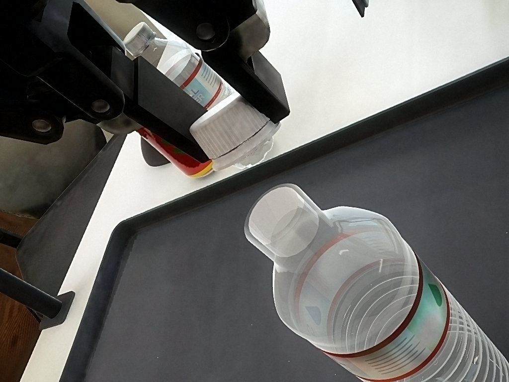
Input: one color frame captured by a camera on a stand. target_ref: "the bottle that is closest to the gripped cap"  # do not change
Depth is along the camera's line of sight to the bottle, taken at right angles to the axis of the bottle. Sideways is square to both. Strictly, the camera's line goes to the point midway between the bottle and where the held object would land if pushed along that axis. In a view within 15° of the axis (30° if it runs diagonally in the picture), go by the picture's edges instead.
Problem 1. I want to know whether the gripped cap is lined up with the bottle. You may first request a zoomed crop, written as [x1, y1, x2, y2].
[180, 50, 390, 260]
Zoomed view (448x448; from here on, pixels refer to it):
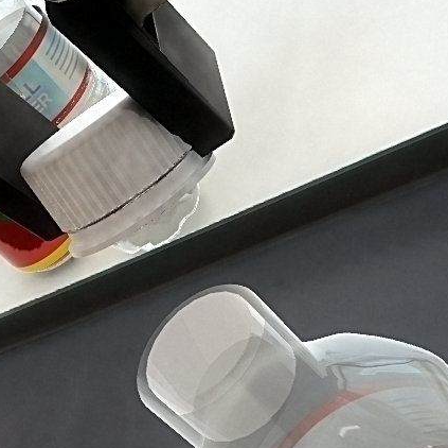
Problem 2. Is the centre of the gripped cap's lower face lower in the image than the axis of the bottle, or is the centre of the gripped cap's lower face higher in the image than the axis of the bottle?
higher
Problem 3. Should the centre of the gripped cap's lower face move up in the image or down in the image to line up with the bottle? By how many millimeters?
down, 10 mm
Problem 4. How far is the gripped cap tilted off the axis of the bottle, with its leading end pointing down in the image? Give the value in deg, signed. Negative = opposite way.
9.6
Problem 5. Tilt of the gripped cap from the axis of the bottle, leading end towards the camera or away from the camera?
towards
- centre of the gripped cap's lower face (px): (144, 207)
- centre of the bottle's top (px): (197, 344)
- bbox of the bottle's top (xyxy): [145, 291, 252, 400]
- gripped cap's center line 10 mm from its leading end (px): (108, 154)
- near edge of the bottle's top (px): (226, 375)
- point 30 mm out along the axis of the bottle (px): (84, 236)
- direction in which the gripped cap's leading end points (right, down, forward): [0.56, 0.78, 0.27]
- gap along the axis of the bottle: 25 mm
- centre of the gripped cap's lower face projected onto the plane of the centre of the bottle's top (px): (232, 298)
